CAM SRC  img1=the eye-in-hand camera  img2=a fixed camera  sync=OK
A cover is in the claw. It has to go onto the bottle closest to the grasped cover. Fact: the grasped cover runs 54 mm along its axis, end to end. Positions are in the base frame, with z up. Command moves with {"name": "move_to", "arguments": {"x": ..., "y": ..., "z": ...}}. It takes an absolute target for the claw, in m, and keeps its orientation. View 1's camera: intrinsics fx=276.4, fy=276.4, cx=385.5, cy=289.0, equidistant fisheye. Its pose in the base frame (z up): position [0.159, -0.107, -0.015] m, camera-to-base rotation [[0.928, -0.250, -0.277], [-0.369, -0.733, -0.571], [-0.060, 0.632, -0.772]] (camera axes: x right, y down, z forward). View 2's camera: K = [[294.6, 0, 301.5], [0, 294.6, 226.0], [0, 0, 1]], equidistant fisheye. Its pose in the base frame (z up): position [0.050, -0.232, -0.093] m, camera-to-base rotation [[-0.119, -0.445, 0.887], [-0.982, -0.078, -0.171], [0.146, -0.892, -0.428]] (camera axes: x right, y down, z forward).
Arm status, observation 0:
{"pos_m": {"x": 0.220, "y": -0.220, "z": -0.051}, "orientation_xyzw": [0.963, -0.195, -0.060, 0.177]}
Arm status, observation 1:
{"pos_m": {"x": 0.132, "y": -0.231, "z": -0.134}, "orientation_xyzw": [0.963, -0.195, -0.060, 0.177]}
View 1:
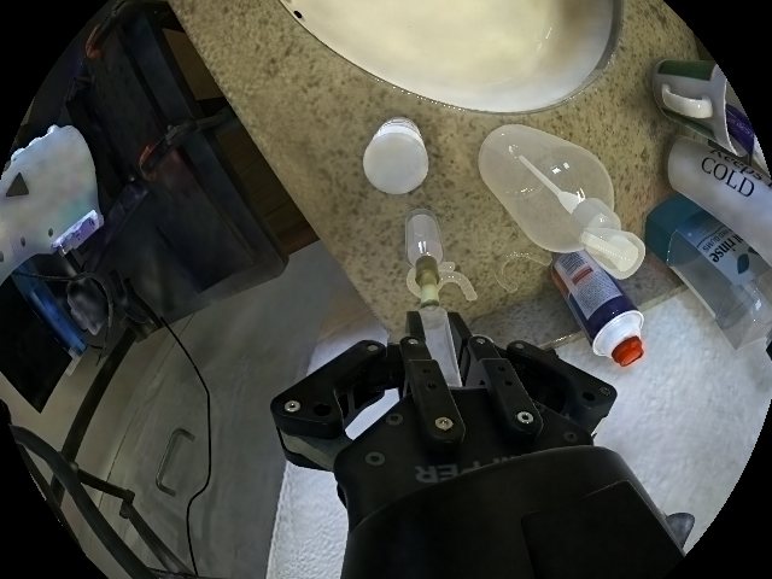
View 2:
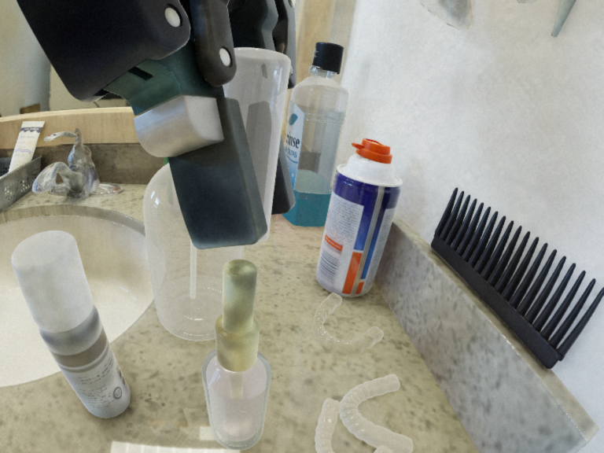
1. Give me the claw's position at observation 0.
{"x": 0.220, "y": -0.220, "z": -0.051}
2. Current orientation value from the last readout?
[0.963, -0.195, -0.060, 0.177]
